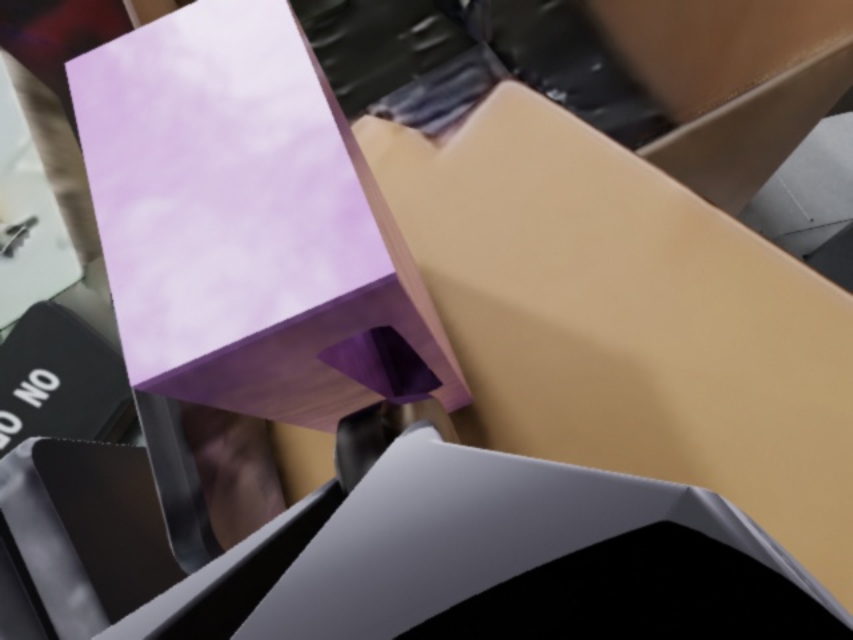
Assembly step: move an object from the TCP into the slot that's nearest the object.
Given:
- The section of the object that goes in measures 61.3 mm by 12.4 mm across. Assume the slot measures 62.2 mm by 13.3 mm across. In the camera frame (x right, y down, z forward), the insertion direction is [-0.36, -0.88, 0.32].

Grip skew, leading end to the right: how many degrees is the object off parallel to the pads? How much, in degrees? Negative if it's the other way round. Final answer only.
0
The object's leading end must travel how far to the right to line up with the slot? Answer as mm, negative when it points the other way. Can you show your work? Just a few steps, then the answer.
Leading end at (391, 402), slot at (395, 374)
Gap along the axis ≈ 4.8 mm
Pushed straight in, it lands at (383, 380)
Its miss has a component of 12.8 px to the left
Scale that way ≈ 4.85 px/mm
Offset = 12.8 / 4.85 = 2.6 mm
Answer: +2.6
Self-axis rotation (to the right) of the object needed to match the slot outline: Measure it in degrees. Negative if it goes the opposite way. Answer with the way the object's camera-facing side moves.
+4
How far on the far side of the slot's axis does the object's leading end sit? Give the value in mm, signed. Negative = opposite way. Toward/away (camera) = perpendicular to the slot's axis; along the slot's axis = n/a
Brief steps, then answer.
Leading end at (391, 402), slot at (395, 374)
Gap along the axis ≈ 4.8 mm
Pushed straight in, it lands at (383, 380)
Its miss has a component of 1.8 px further from the camera
Scale that way ≈ 1.19 px/mm
Offset = 1.8 / 1.19 = 1.5 mm
Answer: +1.5
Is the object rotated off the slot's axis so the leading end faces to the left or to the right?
Left
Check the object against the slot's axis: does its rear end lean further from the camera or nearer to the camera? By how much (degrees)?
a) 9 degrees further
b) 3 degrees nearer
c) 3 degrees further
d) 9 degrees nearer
a
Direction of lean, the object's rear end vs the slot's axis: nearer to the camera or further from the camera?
Further
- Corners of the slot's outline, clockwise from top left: (310, 354), (390, 320), (444, 385), (398, 405)
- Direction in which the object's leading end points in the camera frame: [-0.39, -0.91, 0.16]
